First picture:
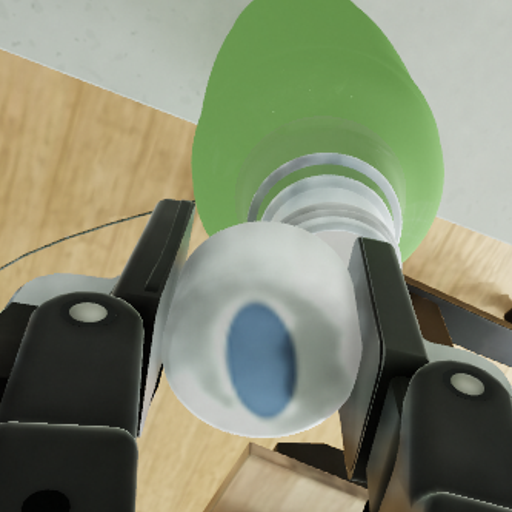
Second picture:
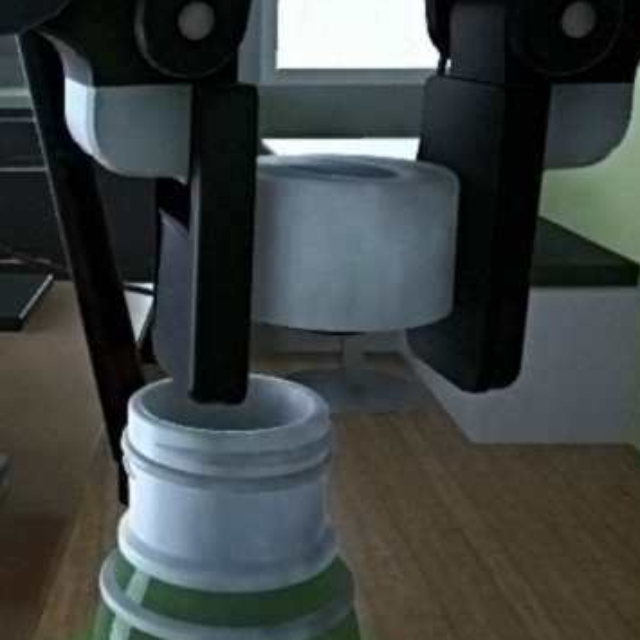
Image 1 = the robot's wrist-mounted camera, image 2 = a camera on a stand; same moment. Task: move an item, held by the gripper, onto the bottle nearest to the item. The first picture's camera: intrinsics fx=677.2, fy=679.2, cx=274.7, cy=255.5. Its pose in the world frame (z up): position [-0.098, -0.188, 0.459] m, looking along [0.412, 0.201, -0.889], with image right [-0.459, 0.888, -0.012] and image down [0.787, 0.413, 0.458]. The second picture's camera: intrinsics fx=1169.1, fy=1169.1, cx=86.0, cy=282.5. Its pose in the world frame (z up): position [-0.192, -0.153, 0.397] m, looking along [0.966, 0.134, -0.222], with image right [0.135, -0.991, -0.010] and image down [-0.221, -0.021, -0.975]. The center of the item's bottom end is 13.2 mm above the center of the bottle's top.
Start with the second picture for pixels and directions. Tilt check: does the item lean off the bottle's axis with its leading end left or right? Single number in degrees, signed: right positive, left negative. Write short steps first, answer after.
Leading end at [329, 299]
10 mm back along its center line: [333, 222]
If it were straight, that would be at [332, 222]
The difference has a component of 0.9 px right
At about 8.13 px/mm, that's 0.9 / 8.13 = 0.1 mm
Its rear end leans asin(0.1 / 10) = 1° that way, so its leading end points left
Final answer: -1

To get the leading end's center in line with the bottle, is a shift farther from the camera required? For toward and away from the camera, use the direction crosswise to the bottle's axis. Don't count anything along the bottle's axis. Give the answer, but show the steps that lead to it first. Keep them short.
The second picture: leading end at [329, 299], bottle at [227, 400]
The first picture: leading end at [264, 303], bottle at [332, 284]
Let g be the gap along the axis, d the offset away from the second picture's camera, and s the offset to the right in the second picture
s ≈ 12.6 mm
In the second picture it looks 13.1 mm out along the axis: 0.95 g + 0.32 d - 0.01 s = 13.1
In the first picture it looks -11.5 mm across the axis (right is positive): -0.61 d - 0.79 s = -11.5
Solving: g = 13.1 mm, d = 2.5 mm
Final answer: no
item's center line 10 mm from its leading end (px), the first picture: [262, 336]
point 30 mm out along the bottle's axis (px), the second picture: [231, 169]
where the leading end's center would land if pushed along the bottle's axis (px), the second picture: [325, 398]
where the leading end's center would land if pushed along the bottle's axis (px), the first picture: [266, 266]
